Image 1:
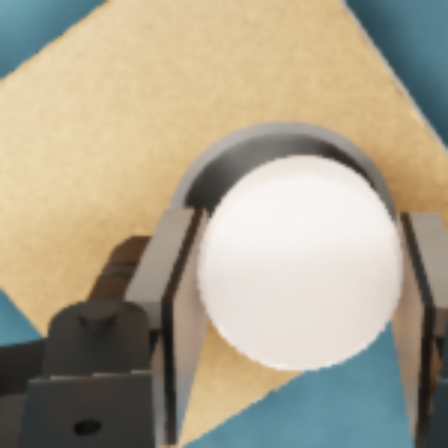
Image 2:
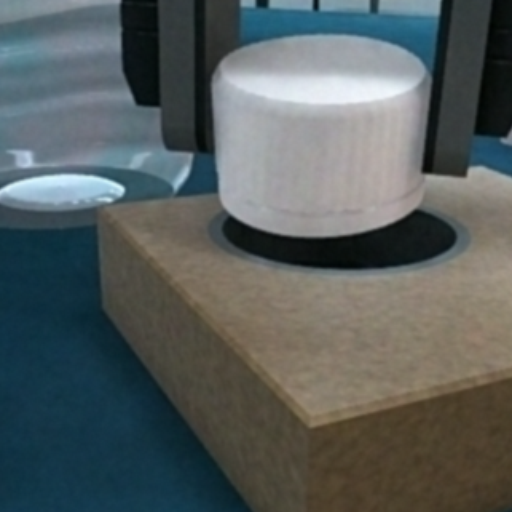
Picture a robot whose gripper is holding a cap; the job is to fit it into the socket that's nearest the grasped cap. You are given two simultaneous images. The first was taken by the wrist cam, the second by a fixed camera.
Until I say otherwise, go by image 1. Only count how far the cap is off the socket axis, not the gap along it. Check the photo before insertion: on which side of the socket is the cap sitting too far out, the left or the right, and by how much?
The right, 3.3 mm
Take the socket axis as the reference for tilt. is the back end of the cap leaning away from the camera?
no
